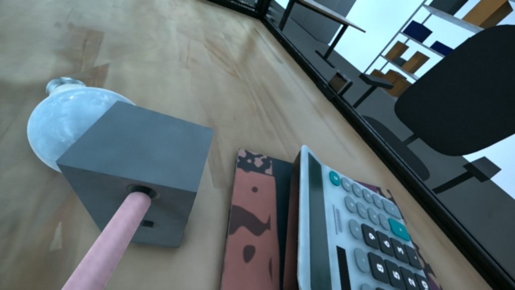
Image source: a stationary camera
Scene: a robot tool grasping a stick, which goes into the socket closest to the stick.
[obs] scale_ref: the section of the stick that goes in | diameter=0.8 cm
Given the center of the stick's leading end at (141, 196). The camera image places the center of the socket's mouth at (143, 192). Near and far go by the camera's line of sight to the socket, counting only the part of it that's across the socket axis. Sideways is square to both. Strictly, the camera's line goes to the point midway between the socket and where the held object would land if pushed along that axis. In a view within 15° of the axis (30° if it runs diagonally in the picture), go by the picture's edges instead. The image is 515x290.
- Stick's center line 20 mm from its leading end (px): (104, 255)
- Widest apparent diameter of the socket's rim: 29 px
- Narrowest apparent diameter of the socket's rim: 11 px
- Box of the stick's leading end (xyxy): [130, 189, 152, 203]
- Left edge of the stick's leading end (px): (130, 192)
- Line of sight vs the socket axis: 66 degrees
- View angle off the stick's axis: 59 degrees
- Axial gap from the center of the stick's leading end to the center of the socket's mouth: 1.6 mm
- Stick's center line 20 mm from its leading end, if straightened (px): (109, 259)
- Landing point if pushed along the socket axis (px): (143, 192)

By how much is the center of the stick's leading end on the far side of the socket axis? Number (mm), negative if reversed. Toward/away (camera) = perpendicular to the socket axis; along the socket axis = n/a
0.4

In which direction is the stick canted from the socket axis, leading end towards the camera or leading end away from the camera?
Away

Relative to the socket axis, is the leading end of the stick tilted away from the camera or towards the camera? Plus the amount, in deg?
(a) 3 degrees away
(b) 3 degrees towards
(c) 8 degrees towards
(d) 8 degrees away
d

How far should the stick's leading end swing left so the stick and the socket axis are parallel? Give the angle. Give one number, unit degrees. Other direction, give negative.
5
